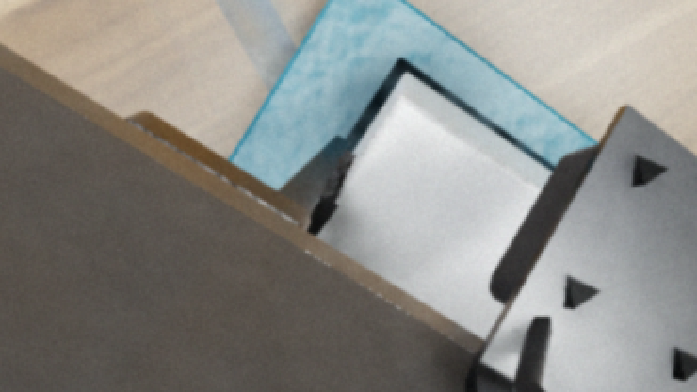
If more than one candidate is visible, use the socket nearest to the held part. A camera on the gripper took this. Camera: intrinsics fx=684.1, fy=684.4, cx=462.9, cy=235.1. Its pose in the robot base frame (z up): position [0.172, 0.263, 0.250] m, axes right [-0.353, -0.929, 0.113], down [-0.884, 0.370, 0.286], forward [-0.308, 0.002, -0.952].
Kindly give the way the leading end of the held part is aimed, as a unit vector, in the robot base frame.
[0.00, -0.05, -1.00]
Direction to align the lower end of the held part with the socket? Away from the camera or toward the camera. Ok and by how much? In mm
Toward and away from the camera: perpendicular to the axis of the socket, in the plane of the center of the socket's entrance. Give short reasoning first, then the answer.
Leading end at [435, 217], socket at [429, 210]
Gap along the axis ≈ 8.8 mm
Pushed straight in, it lands at [433, 210]
Its miss has a component of 1.5 px away from the camera
Scale that way ≈ 2.95 px/mm
Offset = 1.5 / 2.95 = 0.5 mm
Final answer: Toward, 0.5 mm
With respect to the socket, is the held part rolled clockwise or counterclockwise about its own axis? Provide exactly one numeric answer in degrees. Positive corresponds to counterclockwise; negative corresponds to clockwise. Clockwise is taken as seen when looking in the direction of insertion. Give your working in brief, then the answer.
Across its leading end, its midline runs from [347, 160] to [518, 271]
Matched to the socket, that would run from [347, 159] to [517, 271]
So it's rolled about 1° counterclockwise
Final answer: +1
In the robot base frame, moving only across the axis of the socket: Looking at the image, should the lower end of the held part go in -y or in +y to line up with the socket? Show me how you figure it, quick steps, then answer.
Move right ≈ -1.2 mm, along [-0.12, -0.99, 0.00]
Move away from the camera ≈ -0.5 mm, along [-0.99, 0.12, 0.00]
y: -1.2 × -0.99 + -0.5 × 0.12 = 1.1 mm
Final answer: +y
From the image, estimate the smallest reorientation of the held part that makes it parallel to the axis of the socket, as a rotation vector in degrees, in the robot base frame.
[3, 0, 0]
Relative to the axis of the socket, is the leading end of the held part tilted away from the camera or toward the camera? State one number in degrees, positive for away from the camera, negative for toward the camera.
0
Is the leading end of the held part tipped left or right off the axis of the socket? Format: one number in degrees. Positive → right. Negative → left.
+3
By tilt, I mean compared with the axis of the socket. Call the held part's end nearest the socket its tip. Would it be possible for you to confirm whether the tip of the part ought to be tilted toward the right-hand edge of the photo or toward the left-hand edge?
It ought to be tilted toward the left-hand edge.
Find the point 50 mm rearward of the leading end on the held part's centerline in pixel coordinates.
[441, 274]
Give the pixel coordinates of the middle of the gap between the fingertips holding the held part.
[441, 247]
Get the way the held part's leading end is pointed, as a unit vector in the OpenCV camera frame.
[-0.07, -0.30, 0.95]
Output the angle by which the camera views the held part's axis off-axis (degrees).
16°
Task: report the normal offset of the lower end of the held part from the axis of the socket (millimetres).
1.3 mm
